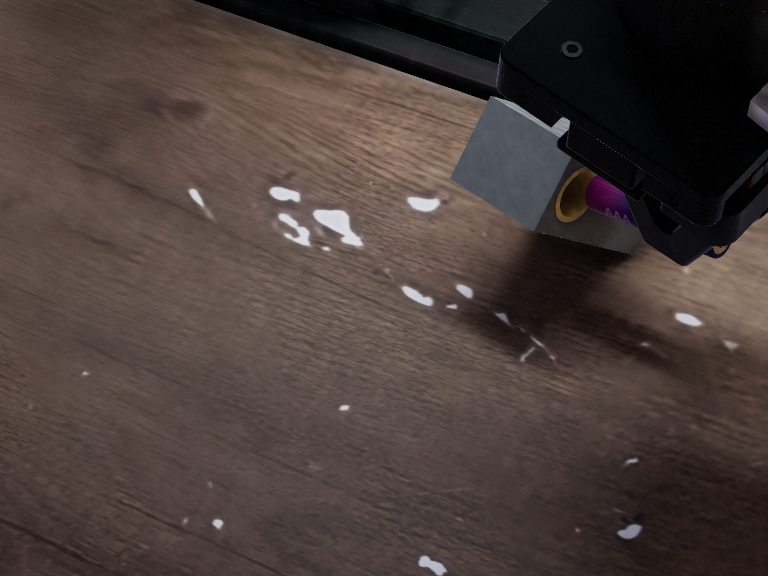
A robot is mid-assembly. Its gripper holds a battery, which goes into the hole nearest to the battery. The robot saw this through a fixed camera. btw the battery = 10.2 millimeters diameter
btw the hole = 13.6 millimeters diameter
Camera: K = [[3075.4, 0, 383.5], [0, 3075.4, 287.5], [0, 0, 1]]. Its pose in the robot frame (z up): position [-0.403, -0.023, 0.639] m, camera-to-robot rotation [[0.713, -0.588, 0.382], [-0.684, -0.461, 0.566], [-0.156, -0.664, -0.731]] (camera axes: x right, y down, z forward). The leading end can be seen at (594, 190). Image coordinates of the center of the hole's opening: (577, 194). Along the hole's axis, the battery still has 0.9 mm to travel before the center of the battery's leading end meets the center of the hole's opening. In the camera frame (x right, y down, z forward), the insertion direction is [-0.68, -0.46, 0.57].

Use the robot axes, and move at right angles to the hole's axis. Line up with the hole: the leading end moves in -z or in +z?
+z
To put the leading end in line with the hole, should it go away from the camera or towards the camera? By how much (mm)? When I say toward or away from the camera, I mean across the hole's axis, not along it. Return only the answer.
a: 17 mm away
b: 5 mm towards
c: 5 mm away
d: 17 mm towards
b
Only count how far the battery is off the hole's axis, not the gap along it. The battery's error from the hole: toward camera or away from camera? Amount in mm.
Away from camera, 5 mm.
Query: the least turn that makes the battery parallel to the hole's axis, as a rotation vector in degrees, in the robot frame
[6, 0, -6]
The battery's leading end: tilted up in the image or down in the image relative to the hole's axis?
down
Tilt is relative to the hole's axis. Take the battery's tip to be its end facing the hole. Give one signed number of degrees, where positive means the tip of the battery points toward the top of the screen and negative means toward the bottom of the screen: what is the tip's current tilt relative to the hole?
-8.2
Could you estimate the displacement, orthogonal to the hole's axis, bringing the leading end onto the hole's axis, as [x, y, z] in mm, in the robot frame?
[-5.5, 0.0, 2.5]
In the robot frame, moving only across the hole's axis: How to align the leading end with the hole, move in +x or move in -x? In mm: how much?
6 mm -x
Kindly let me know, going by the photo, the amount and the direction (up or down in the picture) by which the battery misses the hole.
Up, 3 mm
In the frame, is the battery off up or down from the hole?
up
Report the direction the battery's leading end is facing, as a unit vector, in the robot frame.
[-0.10, 0.99, -0.11]
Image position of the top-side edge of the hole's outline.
(590, 173)
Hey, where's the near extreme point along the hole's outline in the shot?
(565, 187)
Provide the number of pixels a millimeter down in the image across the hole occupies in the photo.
3.7
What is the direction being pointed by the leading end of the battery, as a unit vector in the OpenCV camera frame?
[-0.73, -0.32, 0.60]
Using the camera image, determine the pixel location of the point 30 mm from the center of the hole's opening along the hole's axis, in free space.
(658, 244)
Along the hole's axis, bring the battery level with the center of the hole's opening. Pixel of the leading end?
(592, 189)
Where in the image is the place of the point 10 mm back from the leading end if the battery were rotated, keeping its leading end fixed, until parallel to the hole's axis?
(621, 207)
